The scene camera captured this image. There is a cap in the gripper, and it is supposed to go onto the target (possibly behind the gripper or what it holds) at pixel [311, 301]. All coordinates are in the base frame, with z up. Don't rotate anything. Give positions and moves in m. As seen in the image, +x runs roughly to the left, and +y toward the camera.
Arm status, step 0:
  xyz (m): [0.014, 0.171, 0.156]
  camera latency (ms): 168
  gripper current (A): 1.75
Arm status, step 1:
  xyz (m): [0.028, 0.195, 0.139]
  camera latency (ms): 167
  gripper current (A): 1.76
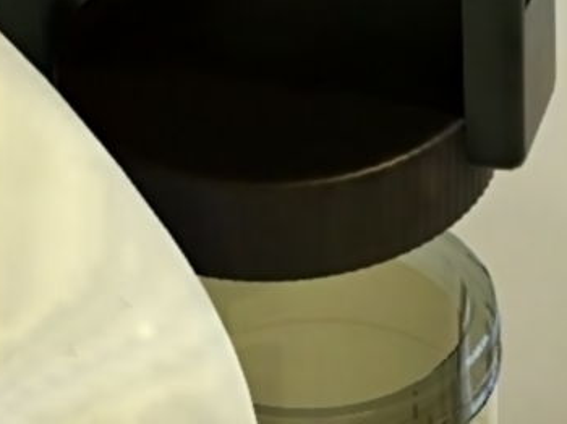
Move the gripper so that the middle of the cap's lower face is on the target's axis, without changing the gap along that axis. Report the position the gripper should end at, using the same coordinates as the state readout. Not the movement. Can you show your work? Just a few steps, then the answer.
Now at [0.028, 0.195, 0.139]
Move by [-0.005, -0.010, 0.000]
x: 0.028 - 0.005 = 0.023
y: 0.195 - 0.010 = 0.185
z: 0.139 + 0.000 = 0.139
So: [0.023, 0.185, 0.139]
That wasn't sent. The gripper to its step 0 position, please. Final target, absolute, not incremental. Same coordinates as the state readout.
[0.014, 0.171, 0.156]
